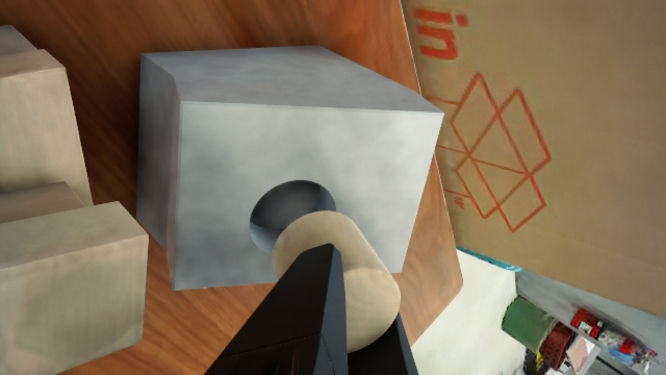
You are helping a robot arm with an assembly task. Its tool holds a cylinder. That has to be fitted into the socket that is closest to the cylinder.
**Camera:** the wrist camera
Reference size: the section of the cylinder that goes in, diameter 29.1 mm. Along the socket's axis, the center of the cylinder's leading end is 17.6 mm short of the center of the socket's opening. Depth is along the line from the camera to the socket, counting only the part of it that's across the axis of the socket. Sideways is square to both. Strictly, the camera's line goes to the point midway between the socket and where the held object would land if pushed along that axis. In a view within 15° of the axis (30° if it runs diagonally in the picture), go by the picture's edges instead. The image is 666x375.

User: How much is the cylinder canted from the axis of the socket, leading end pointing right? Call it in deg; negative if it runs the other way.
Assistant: -0.6
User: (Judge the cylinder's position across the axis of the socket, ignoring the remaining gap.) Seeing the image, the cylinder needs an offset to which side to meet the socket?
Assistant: The left
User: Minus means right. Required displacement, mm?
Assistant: 2 mm
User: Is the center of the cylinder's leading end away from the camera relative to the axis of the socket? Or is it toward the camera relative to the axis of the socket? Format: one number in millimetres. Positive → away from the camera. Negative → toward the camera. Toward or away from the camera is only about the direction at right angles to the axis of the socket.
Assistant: 2
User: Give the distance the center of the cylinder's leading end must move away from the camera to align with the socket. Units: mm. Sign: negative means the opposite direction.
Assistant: -2
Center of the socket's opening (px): (293, 219)
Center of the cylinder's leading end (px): (316, 250)
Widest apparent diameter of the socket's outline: 90 px
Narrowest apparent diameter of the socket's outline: 72 px
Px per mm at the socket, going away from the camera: 2.4
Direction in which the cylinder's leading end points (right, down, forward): [-0.34, -0.47, 0.81]
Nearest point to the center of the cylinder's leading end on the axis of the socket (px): (309, 249)
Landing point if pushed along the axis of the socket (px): (300, 220)
